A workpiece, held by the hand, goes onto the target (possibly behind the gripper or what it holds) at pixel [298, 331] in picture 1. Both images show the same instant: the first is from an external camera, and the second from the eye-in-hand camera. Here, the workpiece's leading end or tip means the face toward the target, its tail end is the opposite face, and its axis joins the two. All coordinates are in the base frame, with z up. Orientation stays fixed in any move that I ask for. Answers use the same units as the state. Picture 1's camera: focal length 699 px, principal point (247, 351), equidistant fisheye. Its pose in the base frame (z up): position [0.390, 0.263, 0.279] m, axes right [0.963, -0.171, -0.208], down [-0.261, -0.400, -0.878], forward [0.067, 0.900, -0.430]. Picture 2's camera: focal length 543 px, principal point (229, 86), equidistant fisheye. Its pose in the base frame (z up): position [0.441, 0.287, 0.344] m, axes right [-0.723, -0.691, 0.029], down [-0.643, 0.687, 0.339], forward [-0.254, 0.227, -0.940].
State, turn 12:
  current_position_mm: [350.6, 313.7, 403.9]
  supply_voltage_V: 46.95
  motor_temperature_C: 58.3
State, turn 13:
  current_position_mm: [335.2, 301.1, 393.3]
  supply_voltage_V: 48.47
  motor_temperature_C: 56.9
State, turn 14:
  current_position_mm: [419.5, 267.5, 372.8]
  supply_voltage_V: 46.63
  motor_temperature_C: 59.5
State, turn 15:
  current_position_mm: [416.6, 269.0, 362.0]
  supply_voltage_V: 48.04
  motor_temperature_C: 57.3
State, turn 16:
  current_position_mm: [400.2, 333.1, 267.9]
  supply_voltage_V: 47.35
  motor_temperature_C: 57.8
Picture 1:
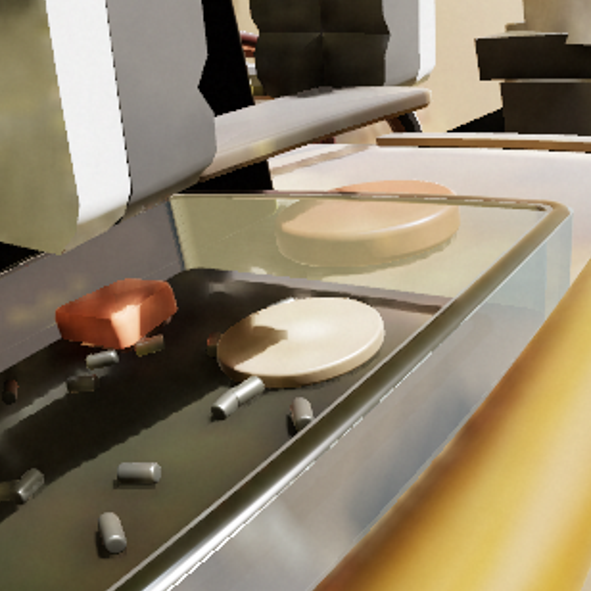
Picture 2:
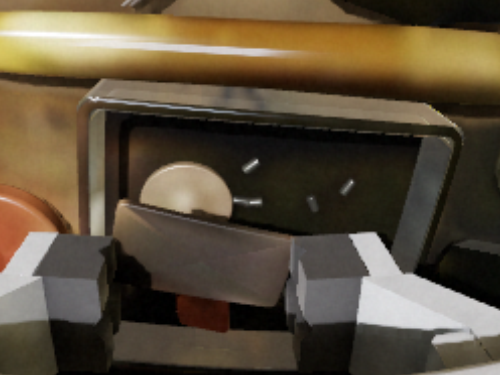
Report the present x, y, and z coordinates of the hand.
[400.2, 333.1, 267.9]
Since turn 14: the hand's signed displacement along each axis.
[-19.3, 65.6, -104.9]
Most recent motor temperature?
57.8 C
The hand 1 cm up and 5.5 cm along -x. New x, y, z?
[345.2, 333.1, 277.9]
